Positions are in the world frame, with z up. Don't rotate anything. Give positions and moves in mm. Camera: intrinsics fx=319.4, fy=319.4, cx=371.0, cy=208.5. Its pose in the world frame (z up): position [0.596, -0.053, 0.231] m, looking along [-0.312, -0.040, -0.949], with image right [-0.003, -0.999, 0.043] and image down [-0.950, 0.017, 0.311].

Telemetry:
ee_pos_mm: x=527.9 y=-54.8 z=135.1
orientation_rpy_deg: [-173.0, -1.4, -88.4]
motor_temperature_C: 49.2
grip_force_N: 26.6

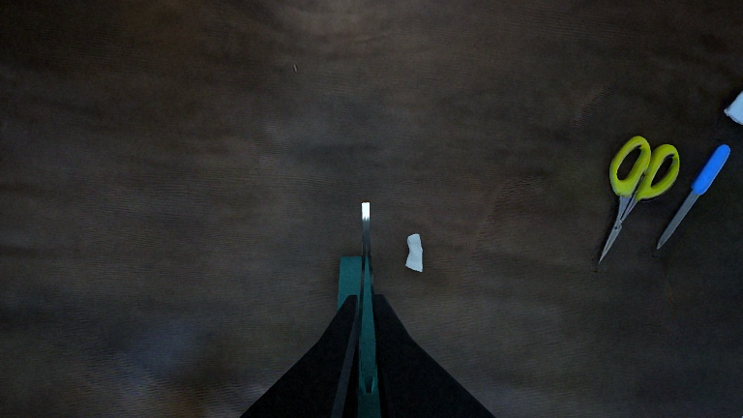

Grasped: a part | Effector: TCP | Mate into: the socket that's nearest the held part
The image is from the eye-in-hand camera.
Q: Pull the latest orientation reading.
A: [-173.0, -1.4, -88.4]
